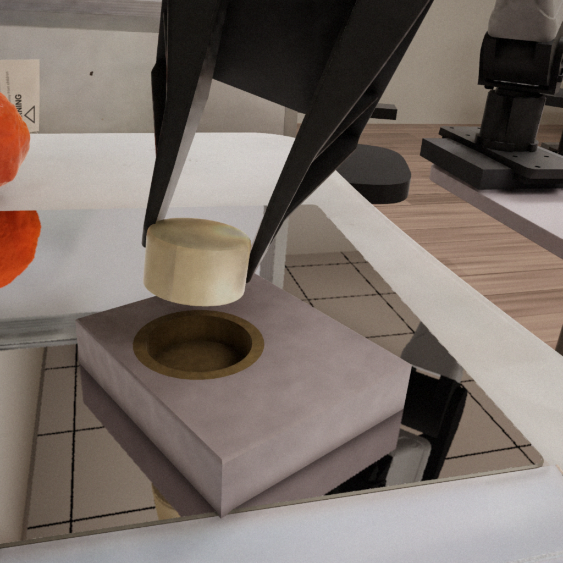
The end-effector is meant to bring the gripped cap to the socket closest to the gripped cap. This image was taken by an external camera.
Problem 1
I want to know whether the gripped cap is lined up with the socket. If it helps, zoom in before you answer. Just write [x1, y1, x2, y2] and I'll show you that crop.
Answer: [70, 180, 310, 420]
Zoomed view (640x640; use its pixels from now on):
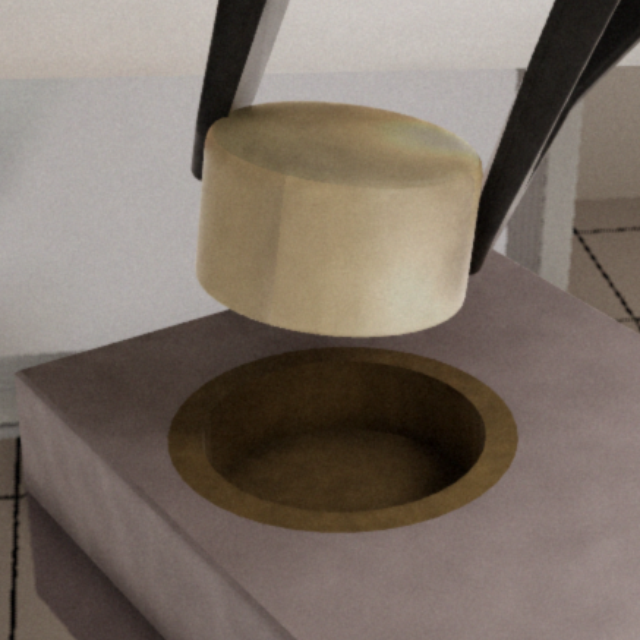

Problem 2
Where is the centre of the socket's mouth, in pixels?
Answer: (345, 430)

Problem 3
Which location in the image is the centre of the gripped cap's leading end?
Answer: (331, 282)

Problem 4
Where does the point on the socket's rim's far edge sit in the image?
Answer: (345, 361)

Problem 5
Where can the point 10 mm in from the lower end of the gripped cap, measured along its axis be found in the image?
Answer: (341, 198)

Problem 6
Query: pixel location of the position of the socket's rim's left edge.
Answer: (201, 432)

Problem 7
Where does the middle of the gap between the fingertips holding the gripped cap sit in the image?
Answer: (346, 204)

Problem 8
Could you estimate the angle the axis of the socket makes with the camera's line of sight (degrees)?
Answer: 58°

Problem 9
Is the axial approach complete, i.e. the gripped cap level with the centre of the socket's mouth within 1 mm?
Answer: No

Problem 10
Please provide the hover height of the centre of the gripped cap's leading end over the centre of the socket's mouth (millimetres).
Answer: 20.2 mm

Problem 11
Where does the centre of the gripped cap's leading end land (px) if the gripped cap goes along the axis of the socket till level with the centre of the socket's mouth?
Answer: (331, 435)

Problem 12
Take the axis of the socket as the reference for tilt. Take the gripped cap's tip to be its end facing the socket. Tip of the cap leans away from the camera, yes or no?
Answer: No

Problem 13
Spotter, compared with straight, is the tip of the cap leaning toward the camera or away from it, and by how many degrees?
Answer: Toward the camera, 4°

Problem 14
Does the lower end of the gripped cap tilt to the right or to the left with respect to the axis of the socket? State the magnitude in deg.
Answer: Left, 6°

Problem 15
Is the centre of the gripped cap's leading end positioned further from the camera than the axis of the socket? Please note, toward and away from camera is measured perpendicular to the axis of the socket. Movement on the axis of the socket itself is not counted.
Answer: No

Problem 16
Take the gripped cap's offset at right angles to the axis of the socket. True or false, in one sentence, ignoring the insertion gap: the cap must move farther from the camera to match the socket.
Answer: True, it must move farther from the camera.
